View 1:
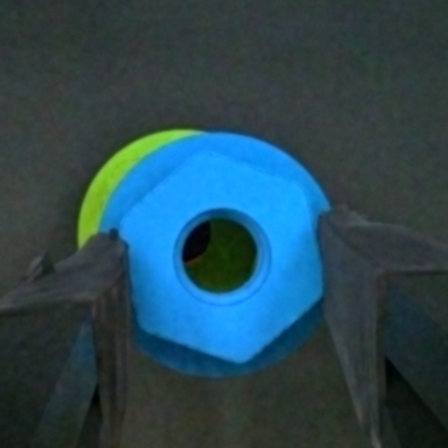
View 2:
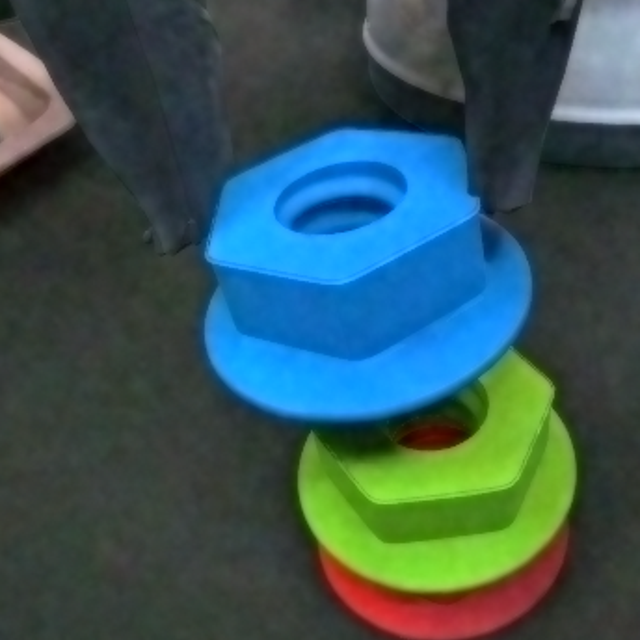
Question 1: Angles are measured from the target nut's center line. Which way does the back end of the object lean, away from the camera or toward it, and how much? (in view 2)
Away from the camera, 3 degrees.

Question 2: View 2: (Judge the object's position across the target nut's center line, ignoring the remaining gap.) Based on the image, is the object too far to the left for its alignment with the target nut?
Yes

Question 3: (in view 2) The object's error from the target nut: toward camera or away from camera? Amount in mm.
Away from camera, 4.9 mm.

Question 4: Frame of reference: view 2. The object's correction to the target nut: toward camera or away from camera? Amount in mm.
Toward camera, 4.9 mm.

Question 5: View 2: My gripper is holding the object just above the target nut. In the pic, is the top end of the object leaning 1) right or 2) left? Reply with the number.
2

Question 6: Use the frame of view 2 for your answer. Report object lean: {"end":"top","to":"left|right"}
{"end":"top","to":"left"}
